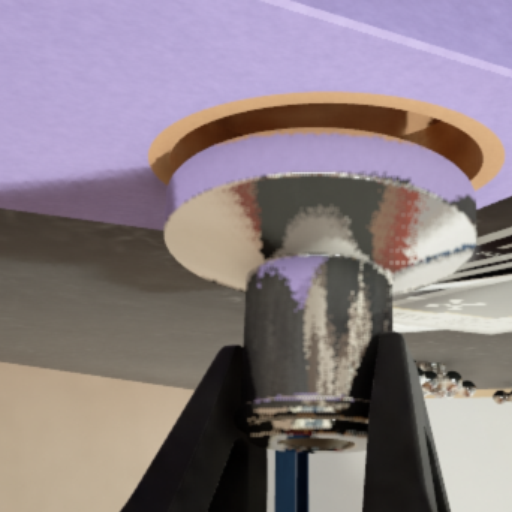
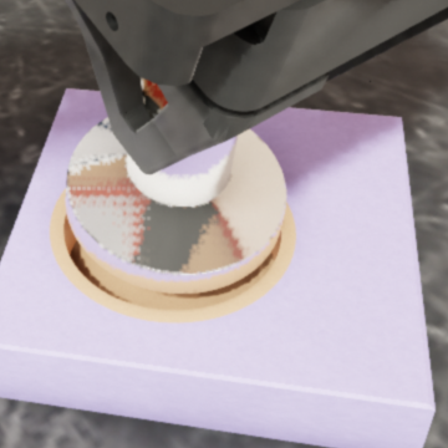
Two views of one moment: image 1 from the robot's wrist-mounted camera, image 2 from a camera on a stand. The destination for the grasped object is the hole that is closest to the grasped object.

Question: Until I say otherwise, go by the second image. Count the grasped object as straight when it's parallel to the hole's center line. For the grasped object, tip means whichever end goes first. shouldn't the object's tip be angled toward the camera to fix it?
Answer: yes

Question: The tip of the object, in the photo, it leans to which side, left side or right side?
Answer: left

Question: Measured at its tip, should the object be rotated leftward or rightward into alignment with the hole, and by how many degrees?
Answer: Rightward, 4°

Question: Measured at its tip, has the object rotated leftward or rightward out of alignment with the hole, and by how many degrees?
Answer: Leftward, 4°

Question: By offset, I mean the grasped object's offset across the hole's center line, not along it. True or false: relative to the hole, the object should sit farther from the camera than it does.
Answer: False

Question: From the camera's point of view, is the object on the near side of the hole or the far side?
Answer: The far side.

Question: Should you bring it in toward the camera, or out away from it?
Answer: In toward the camera
